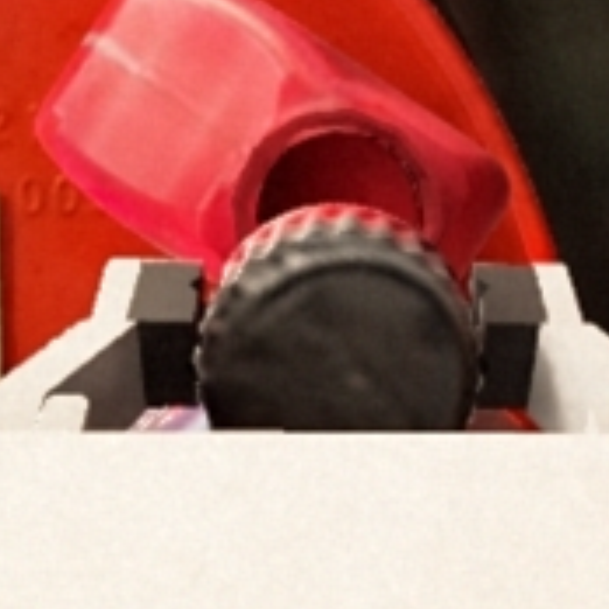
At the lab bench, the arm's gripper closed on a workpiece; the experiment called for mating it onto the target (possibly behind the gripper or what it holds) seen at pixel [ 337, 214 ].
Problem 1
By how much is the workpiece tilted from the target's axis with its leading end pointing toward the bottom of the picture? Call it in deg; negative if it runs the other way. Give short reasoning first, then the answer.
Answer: Leading end at [338, 336]
20 mm back along its center line: [339, 364]
If it were straight, that would be at [339, 353]
The difference has a component of 12.0 px toward the bottom of the picture
At about 6.66 px/mm, that's 12.0 / 6.66 = 1.8 mm
Its back end leans asin(1.8 / 20) = 5° that way, so its leading end points toward the top of the picture
Answer: -5
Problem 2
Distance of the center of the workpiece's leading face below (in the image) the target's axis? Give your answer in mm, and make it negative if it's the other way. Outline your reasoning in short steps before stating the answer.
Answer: Leading end at [338, 336], target at [337, 214]
Gap along the axis ≈ 14.7 mm
Pushed straight on, it lands at [337, 326]
Its miss has a component of 112.2 px toward the bottom of the picture
Scale that way ≈ 5.51 px/mm
Offset = 112.2 / 5.51 = 20.4 mm
Answer: 20.4
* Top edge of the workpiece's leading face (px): [338, 204]
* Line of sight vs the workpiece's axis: 12°
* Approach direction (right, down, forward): [-0.04, -0.03, 1.00]
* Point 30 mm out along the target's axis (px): [338, 216]
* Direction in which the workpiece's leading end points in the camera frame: [-0.04, -0.12, 0.99]
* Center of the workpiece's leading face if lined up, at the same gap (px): [337, 215]
